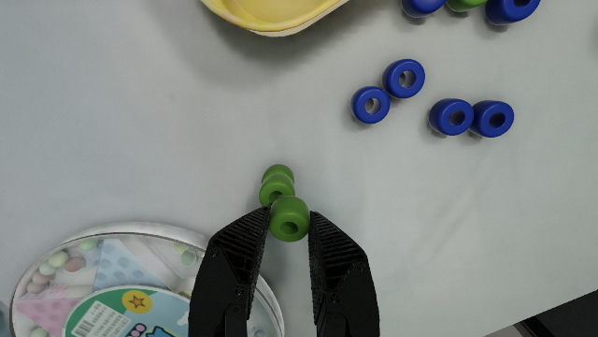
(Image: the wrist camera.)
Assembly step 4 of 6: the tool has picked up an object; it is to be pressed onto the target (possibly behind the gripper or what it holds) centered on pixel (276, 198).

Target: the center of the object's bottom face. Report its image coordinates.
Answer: [290, 209]

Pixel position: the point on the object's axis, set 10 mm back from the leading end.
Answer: [289, 219]

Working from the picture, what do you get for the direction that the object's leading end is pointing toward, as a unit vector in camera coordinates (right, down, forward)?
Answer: [0.01, -0.52, 0.85]

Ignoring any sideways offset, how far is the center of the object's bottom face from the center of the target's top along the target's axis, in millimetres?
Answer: 12.4 mm

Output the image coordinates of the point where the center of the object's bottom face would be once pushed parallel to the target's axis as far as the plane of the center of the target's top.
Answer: [290, 201]

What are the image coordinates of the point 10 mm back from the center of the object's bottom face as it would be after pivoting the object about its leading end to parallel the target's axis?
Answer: [289, 216]

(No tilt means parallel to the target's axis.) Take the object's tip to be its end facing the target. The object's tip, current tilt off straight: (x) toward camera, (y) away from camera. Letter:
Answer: x

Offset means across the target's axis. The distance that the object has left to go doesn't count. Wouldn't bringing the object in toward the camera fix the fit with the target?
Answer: Yes

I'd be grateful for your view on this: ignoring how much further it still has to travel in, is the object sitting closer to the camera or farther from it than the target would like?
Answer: farther
